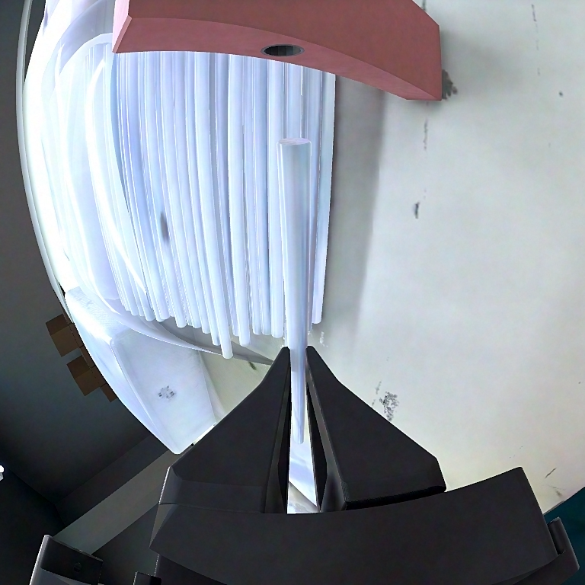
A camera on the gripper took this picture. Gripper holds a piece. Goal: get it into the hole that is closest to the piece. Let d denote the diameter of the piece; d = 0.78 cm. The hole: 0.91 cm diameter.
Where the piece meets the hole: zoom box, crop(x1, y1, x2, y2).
crop(80, 0, 400, 320)
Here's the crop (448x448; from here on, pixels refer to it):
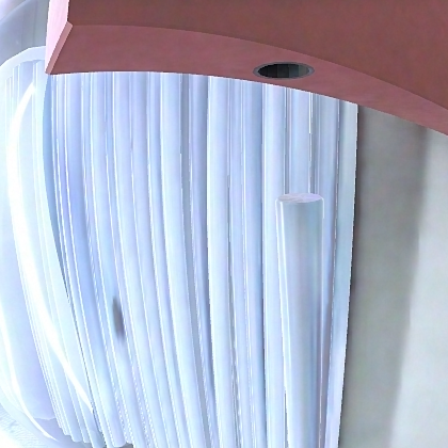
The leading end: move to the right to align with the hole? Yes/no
no
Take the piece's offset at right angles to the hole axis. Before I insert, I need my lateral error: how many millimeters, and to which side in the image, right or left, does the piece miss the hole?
2 mm, right
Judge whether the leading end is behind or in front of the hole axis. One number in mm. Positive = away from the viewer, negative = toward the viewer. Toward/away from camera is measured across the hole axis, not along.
-7
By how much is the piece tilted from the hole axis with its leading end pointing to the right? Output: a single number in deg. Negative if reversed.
-1
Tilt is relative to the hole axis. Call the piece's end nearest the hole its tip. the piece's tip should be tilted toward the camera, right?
no
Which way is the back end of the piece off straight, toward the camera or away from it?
Away from the camera, by 15°.
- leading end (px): x=299, y=197
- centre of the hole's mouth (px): x=283, y=71
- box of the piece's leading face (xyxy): [275, 192, 323, 203]
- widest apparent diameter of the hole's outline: 51 px
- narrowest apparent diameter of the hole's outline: 15 px
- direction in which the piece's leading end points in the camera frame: [-0.02, -0.72, -0.70]
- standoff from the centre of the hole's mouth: 25 mm
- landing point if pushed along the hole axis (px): x=297, y=57
